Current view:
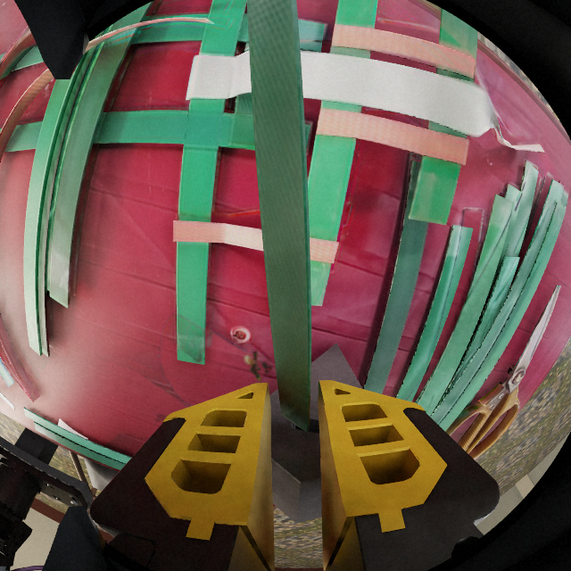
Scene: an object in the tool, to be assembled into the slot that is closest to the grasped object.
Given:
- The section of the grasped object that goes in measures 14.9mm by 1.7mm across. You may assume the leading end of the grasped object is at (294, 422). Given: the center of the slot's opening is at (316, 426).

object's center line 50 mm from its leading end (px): (284, 311)
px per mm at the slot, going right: 2.5
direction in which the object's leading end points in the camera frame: [0.07, 0.88, 0.47]
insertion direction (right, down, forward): [0.00, 0.92, 0.39]
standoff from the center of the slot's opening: 7.0 mm
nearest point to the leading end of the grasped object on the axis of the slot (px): (317, 415)
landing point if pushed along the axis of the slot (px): (294, 433)

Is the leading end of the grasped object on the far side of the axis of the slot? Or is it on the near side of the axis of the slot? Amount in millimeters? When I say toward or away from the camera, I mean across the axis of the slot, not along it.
near side, 4.7 mm

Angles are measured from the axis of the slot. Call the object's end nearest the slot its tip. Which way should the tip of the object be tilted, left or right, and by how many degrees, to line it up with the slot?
Left, 4 degrees

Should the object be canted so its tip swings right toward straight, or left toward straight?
Left

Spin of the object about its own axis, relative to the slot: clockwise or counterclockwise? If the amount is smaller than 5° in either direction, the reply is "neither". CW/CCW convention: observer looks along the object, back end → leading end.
clockwise

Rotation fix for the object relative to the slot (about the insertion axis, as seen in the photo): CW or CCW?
CCW

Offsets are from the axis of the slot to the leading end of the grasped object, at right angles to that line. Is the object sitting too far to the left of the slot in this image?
Yes

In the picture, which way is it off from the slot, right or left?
left

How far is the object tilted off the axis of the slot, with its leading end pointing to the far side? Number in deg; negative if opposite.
+5
